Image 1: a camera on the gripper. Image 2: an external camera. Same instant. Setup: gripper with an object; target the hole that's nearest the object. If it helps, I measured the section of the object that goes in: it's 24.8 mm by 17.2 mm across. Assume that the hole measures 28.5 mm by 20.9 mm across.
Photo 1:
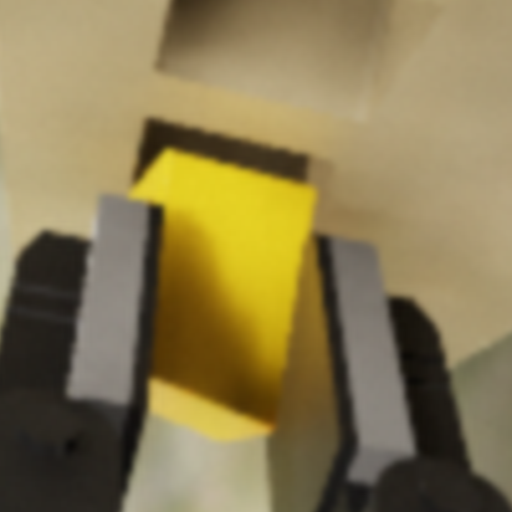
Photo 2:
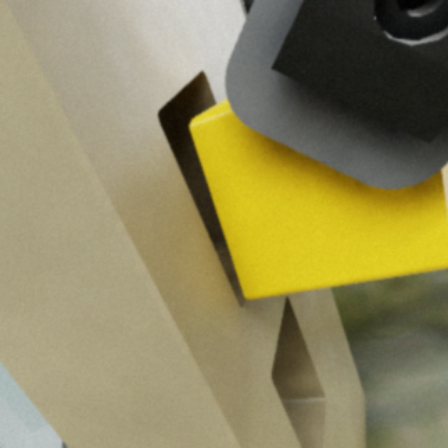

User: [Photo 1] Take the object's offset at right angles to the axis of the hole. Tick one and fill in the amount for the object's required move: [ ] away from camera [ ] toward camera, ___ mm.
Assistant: Toward camera, 2 mm

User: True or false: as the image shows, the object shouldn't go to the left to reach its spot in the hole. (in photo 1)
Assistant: True

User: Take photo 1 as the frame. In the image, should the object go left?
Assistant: No

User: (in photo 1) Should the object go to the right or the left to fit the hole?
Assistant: It should go to the right.

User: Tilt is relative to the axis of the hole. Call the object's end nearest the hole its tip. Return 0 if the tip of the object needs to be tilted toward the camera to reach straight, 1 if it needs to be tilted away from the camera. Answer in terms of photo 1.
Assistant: 1

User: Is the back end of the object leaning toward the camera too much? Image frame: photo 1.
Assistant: No
